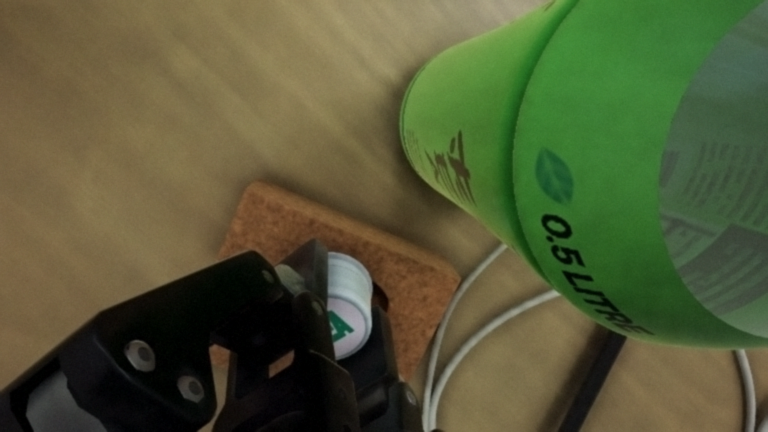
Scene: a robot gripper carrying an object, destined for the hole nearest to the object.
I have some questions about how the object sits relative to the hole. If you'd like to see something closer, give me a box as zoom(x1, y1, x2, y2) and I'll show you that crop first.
zoom(180, 100, 480, 400)
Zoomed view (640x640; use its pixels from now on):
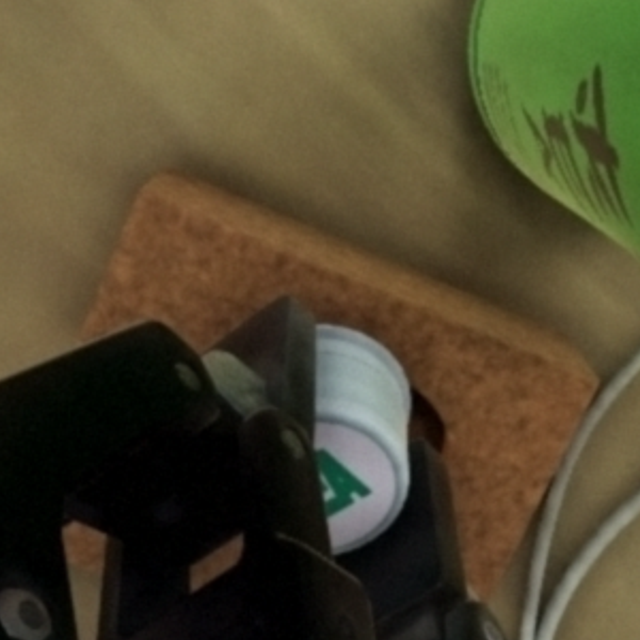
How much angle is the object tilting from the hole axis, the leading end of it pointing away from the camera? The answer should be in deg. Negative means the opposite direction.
-13
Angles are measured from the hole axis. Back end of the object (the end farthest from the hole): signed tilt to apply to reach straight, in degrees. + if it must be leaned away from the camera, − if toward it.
-13°
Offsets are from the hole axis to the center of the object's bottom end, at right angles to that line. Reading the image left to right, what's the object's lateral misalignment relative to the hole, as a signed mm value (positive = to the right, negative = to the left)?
-6.8 mm
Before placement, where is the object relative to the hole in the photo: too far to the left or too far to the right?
It's too far to the left.
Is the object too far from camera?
No
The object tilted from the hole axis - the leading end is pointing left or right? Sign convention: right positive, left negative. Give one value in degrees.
0
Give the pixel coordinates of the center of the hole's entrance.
[355, 462]
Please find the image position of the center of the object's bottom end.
[318, 403]
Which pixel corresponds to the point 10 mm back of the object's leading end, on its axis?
[317, 436]
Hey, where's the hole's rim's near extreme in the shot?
[355, 370]
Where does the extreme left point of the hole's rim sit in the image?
[257, 464]
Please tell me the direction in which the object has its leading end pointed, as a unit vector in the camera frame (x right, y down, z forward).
[-0.08, -0.43, 0.90]
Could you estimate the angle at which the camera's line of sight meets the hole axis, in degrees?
24°
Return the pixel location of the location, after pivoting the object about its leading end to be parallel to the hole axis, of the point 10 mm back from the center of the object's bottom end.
[317, 425]
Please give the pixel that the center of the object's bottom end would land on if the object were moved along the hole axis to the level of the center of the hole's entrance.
[320, 374]
